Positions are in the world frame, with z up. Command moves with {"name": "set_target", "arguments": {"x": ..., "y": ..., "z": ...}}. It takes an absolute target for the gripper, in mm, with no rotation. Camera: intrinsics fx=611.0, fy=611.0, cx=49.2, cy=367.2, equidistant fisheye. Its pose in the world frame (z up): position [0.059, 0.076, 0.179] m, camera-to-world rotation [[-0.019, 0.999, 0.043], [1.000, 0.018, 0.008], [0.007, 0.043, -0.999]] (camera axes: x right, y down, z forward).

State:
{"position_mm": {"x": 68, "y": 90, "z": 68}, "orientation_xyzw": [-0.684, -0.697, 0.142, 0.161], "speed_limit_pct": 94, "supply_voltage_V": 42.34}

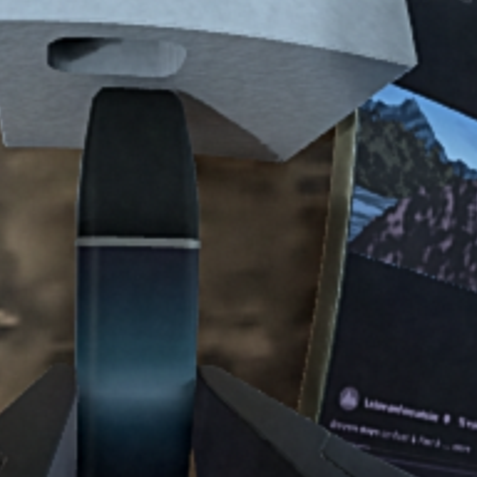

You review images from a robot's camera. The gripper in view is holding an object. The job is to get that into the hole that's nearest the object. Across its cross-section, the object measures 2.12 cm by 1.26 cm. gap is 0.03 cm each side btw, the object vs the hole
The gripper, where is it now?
{"x": 68, "y": 90, "z": 68}

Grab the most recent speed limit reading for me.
94%
